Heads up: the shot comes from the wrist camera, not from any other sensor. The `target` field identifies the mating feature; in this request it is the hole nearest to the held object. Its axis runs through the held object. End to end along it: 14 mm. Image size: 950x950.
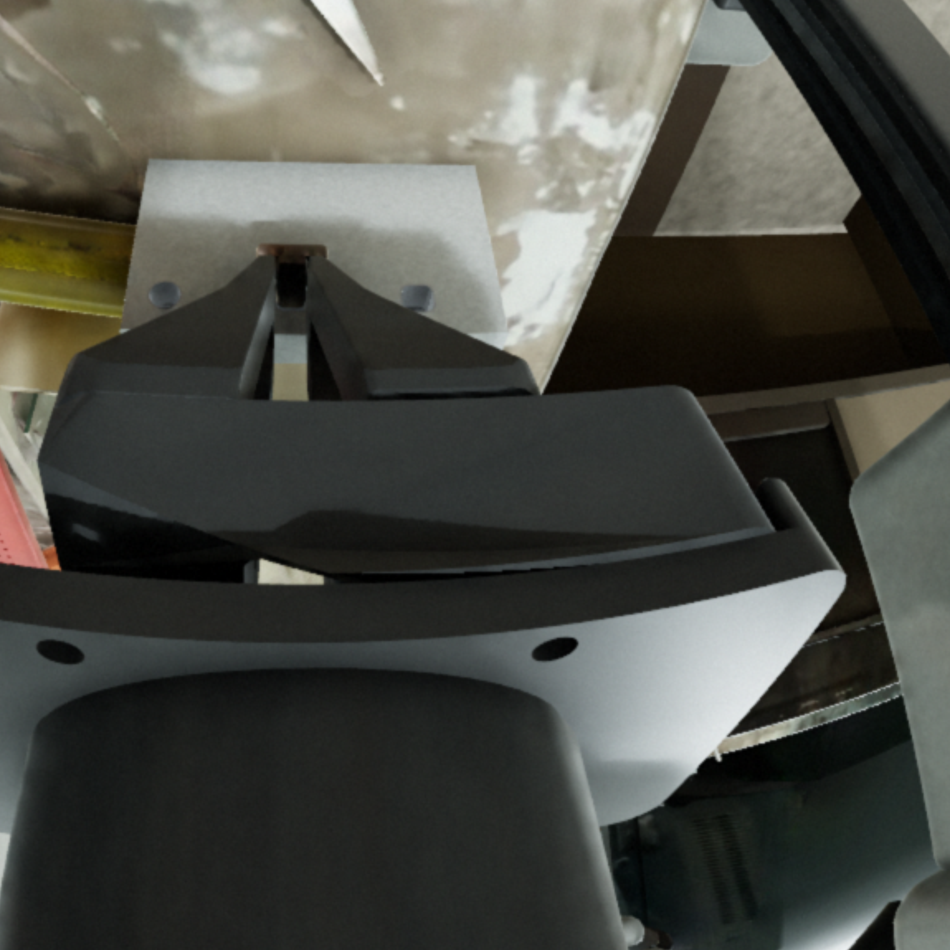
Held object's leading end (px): (290, 300)
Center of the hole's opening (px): (291, 297)
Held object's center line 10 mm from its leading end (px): (291, 266)
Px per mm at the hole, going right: 4.7
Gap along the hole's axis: 6.4 mm
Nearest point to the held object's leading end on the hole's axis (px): (292, 280)
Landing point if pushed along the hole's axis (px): (290, 316)
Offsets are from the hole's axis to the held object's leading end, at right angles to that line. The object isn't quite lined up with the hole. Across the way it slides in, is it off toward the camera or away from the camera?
toward
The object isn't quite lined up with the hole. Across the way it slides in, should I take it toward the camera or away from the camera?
away
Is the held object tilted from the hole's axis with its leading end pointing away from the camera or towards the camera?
Towards
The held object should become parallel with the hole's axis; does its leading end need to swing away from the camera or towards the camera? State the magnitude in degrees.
Away, 7 deg
